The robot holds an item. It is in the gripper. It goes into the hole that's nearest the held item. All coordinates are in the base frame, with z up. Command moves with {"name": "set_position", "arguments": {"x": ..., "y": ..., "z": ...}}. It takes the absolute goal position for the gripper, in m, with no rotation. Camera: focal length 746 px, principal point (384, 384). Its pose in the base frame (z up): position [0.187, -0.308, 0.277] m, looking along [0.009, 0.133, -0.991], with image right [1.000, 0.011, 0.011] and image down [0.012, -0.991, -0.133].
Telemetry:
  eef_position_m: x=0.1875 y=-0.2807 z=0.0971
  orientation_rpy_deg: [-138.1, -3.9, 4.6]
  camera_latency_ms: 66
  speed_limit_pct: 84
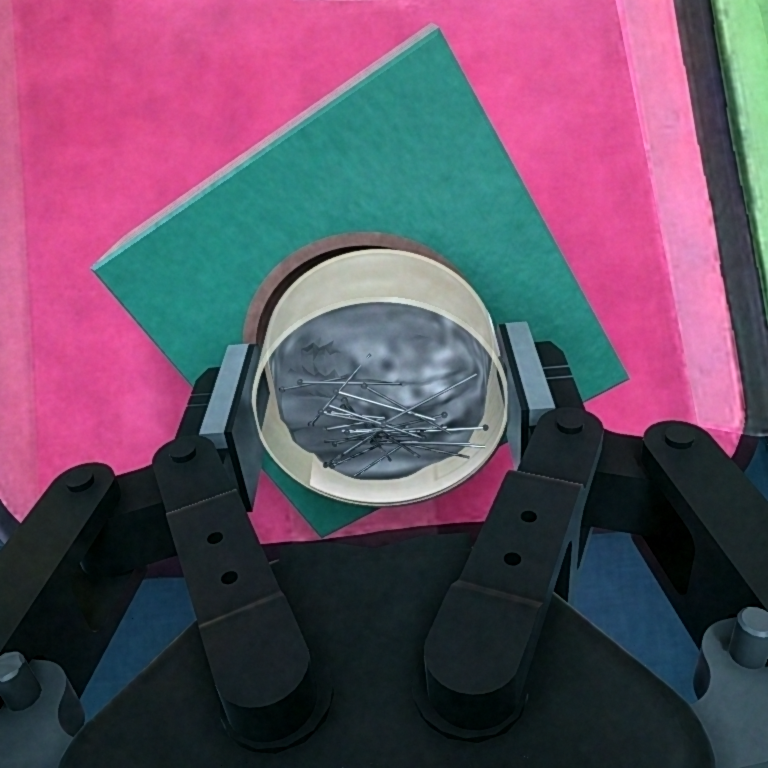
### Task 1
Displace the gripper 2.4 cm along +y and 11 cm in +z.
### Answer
{"name": "set_position", "arguments": {"x": 0.1875, "y": -0.2567, "z": 0.2071}}

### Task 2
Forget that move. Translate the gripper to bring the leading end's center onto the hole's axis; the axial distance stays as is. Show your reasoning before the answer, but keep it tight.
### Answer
Now at x=0.1875 y=-0.2807 z=0.0971
Move by x=-0.0038 y=-0.0043 z=-0.0031
x: 0.1875 - 0.0038 = 0.1837
y: -0.2807 - 0.0043 = -0.2850
z: 0.0971 - 0.0031 = 0.0940
So: {"name": "set_position", "arguments": {"x": 0.1837, "y": -0.2850, "z": 0.0940}}
